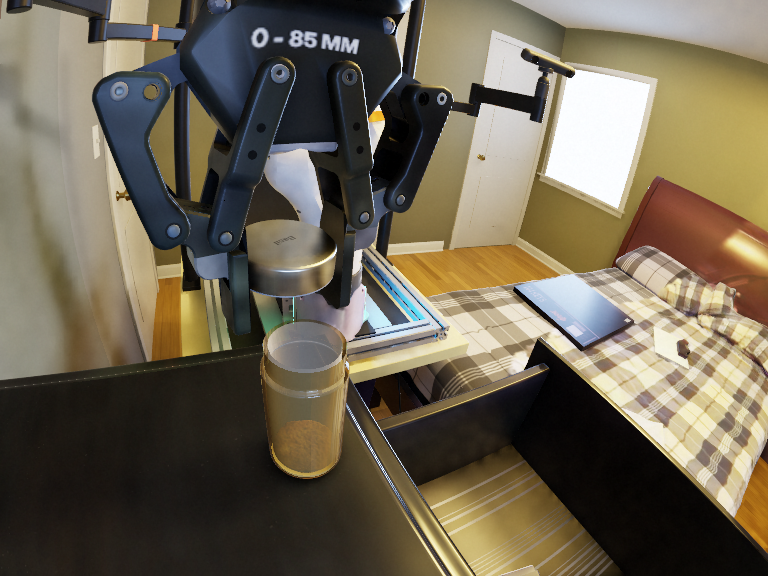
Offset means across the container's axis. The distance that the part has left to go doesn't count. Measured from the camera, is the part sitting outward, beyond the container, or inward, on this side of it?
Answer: Outward
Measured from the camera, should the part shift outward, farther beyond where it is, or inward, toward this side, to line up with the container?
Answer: Inward
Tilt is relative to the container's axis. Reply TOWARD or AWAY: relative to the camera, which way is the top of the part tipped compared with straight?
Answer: TOWARD
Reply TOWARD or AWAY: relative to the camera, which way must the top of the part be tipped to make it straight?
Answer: AWAY
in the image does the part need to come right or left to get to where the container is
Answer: right
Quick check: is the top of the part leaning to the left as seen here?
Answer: No.
